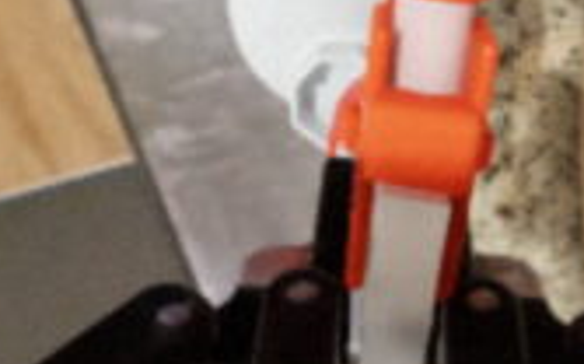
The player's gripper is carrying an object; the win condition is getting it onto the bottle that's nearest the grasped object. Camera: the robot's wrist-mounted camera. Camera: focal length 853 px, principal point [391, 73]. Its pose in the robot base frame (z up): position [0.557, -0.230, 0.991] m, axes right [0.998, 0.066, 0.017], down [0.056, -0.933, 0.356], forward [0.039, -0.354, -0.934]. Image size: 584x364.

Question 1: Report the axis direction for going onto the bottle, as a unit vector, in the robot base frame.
[0.00, 0.00, -1.00]

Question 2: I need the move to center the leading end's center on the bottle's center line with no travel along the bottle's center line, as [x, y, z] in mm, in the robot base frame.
[-14.5, 2.3, 0.0]

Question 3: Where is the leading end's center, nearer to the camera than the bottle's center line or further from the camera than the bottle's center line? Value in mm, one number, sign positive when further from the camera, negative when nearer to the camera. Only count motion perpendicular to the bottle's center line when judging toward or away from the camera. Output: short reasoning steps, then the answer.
Leading end at [398, 128], bottle at [341, 103]
Gap along the axis ≈ 8.0 mm
Pushed straight on, it lands at [398, 115]
Its miss has a component of 10.6 px further from the camera
Scale that way ≈ 3.63 px/mm
Offset = 10.6 / 3.63 = 2.9 mm
So: 2.9

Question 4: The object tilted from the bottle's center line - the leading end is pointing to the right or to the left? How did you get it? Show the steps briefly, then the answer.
Leading end at [398, 128]
50 mm back along its center line: [395, 237]
If it were straight, that would be at [405, 237]
The difference has a component of 9.9 px to the left
At about 5.24 px/mm, that's 9.9 / 5.24 = 1.9 mm
Its tail end leans asin(1.9 / 50) = 2° that way, so its leading end points to the right
So: Right

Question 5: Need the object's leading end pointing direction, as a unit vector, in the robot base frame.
[0.04, 0.00, -1.00]

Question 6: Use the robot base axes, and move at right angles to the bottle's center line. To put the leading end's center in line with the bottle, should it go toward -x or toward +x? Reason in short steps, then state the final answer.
Move to the right ≈ -14.4 mm, along [1.00, 0.04, 0.00]
Move further from the camera ≈ -2.9 mm, along [0.04, -1.00, 0.00]
x: -14.4 × 1.0 + -2.9 × 0.04 = -14.5 mm
So: -x

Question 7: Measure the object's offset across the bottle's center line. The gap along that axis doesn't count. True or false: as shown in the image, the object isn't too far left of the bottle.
True

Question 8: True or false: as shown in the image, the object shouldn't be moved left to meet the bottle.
False
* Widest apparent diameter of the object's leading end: 134 px
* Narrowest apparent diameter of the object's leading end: 122 px
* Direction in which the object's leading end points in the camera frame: [0.02, -0.36, 0.93]
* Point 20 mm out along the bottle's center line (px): [338, 137]
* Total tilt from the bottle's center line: 2°
